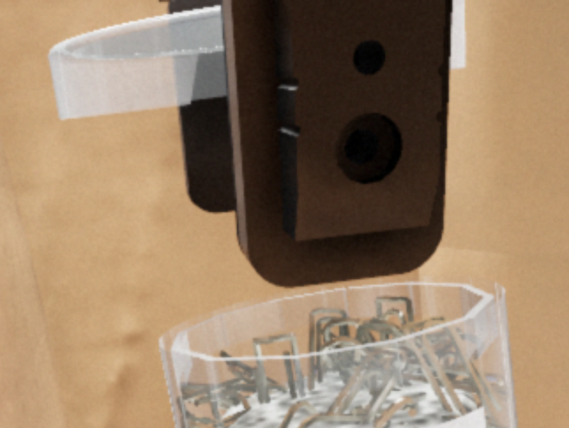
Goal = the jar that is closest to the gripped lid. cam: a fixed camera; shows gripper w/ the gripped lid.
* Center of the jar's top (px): (324, 315)
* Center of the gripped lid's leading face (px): (257, 94)
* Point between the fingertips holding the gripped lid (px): (279, 216)
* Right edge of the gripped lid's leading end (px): (459, 68)
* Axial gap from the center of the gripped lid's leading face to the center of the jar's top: 34.8 mm
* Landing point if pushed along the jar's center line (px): (293, 326)
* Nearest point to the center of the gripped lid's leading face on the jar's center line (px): (292, 91)
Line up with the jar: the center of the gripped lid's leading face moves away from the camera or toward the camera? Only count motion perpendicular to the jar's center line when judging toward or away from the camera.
Away
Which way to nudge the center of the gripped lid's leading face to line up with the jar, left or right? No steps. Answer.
Right
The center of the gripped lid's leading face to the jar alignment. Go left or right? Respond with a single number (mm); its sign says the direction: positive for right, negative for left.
5.2
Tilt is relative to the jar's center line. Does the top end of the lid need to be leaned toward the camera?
No
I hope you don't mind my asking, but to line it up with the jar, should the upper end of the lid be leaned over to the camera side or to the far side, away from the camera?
Far side
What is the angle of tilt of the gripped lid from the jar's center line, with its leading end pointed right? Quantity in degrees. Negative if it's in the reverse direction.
-4
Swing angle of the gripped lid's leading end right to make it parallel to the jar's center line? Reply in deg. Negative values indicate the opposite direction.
4
